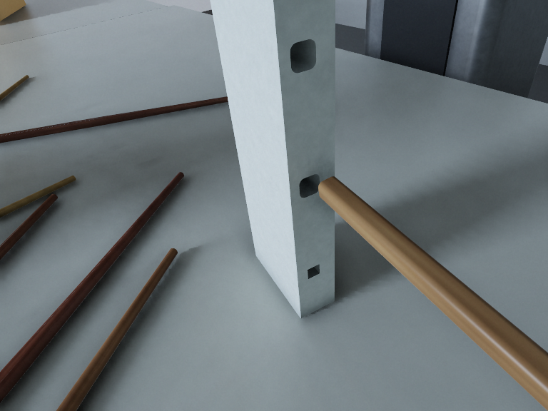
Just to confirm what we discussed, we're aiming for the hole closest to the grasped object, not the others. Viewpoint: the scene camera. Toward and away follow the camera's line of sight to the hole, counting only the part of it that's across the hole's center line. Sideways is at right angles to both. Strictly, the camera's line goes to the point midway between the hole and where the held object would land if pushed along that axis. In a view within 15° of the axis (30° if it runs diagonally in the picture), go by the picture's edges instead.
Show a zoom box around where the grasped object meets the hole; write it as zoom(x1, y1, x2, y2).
zoom(270, 130, 390, 250)
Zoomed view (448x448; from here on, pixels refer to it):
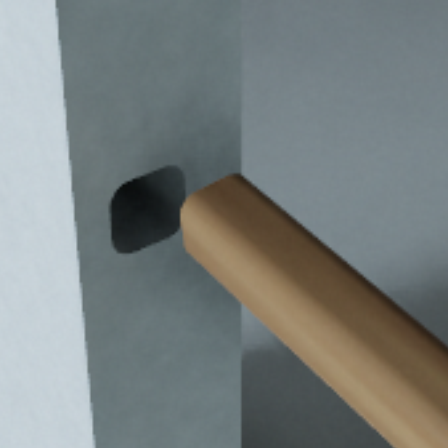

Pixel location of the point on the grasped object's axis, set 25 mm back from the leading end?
x=400, y=378

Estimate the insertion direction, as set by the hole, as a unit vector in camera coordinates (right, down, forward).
[-0.47, -0.51, 0.72]

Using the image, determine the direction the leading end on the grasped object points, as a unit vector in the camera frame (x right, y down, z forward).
[-0.45, -0.52, 0.72]

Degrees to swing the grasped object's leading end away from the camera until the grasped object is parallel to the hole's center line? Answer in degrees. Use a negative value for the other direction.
0

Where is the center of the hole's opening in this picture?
x=148, y=210

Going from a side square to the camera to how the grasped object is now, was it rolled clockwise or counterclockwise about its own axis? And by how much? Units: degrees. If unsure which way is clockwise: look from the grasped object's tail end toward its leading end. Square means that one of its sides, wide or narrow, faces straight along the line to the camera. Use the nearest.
Clockwise, 30°

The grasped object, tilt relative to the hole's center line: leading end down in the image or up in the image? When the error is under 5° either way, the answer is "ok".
ok

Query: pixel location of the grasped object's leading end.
x=210, y=210

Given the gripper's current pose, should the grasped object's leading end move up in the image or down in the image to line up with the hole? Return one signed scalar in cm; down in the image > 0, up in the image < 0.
0.36

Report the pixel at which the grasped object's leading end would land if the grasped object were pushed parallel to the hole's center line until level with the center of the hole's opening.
x=165, y=171

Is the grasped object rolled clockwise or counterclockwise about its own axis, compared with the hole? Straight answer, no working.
Counterclockwise

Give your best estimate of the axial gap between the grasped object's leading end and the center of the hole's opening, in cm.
0.71 cm

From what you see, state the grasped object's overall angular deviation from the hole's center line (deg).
1°
